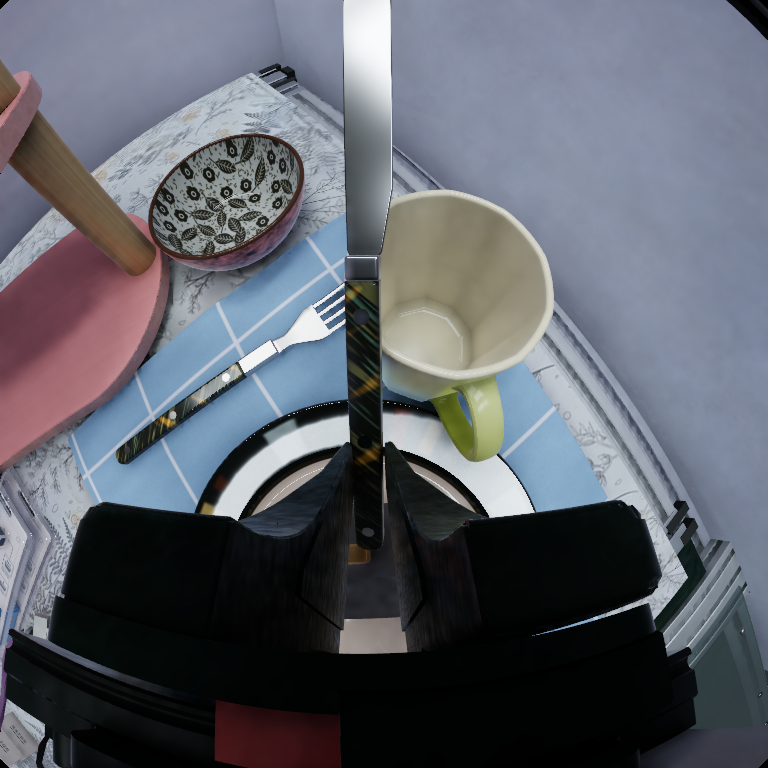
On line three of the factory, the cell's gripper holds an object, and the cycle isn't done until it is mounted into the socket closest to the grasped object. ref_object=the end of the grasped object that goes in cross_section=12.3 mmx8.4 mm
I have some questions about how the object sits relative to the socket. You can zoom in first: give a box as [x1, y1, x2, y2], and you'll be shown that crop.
[310, 470, 440, 600]
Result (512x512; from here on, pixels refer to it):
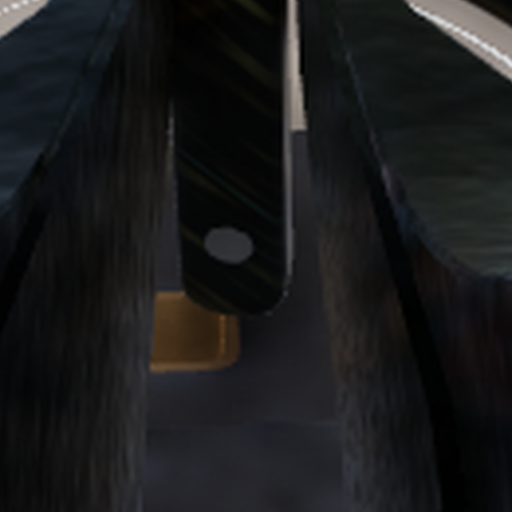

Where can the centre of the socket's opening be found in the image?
(161, 331)

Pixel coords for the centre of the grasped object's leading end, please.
(237, 296)

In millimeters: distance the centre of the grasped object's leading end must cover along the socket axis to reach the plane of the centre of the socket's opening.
4 mm

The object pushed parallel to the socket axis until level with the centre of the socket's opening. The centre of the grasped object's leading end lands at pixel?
(238, 317)

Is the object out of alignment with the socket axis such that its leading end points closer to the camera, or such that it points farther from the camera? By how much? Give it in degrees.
farther, 0.8 deg

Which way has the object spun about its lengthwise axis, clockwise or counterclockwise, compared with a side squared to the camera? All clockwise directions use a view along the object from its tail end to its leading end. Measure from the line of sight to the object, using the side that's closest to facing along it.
clockwise

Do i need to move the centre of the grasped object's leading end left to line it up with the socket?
yes

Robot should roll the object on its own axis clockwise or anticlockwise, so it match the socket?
anticlockwise

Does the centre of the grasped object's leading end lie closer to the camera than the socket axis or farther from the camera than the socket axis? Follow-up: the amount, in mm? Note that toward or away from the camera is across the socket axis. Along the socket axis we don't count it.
farther, 2 mm
